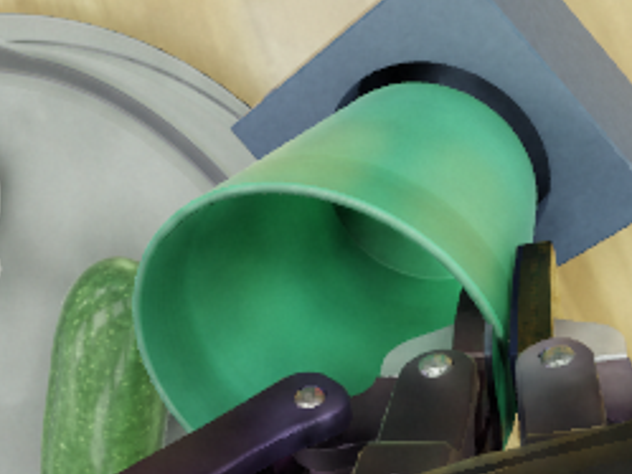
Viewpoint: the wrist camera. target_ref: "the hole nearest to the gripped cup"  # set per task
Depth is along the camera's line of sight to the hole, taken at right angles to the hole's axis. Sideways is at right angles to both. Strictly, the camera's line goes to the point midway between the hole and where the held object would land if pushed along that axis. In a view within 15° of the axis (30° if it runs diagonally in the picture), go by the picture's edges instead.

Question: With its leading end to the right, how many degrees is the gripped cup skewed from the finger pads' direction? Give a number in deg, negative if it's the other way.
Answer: 8.0

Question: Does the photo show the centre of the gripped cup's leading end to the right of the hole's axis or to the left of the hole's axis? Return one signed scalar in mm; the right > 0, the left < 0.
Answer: 0.4

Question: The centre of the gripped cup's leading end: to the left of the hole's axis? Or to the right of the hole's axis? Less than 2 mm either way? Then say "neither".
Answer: neither

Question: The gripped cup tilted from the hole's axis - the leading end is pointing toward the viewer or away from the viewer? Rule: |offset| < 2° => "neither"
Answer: Away

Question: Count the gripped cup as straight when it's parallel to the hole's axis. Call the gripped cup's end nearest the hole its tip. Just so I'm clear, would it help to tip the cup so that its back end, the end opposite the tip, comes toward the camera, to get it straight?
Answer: No
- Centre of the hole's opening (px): [435, 169]
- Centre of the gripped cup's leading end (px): [427, 185]
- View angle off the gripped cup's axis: 28.3°
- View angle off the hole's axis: 34.4°
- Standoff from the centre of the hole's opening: 7.8 mm
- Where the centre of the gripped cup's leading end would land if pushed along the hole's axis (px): [435, 171]
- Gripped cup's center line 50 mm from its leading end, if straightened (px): [357, 300]
